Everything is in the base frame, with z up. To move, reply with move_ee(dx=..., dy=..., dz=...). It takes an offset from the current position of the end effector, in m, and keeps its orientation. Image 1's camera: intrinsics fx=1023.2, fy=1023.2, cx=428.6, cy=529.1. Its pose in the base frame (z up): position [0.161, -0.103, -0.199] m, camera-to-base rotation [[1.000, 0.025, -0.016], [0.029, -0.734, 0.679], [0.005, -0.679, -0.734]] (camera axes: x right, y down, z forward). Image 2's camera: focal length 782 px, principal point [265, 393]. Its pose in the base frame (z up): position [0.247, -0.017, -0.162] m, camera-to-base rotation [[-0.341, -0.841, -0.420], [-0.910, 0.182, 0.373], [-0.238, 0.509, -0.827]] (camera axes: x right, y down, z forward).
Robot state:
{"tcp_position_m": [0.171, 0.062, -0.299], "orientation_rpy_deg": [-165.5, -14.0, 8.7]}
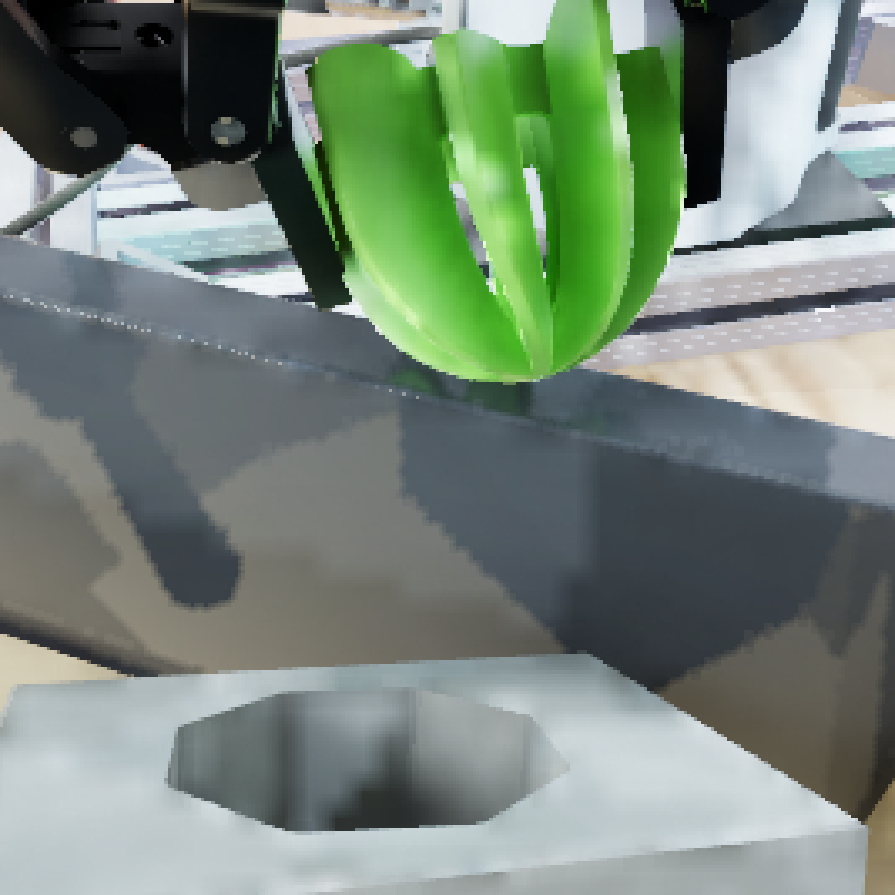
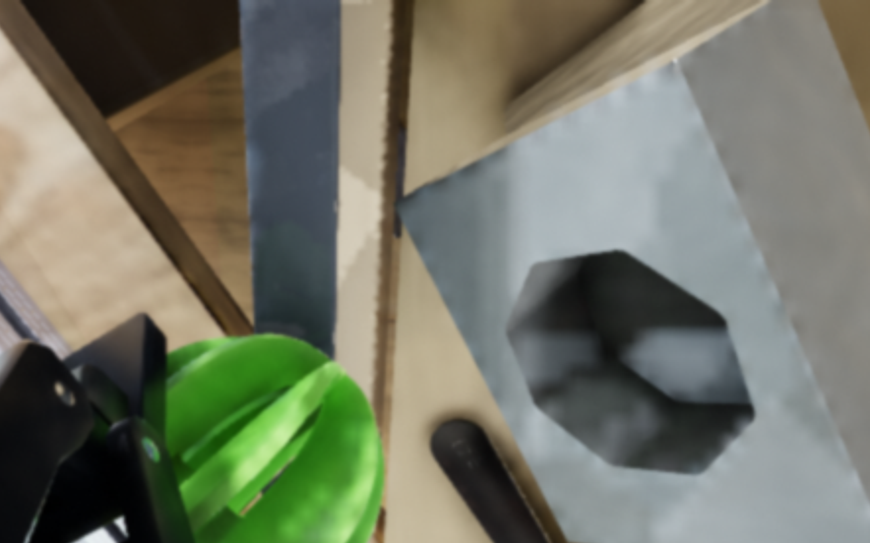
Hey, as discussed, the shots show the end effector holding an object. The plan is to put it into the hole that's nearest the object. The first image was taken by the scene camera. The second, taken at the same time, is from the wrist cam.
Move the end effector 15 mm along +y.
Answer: move_ee(dx=0.000, dy=0.015, dz=0.000)
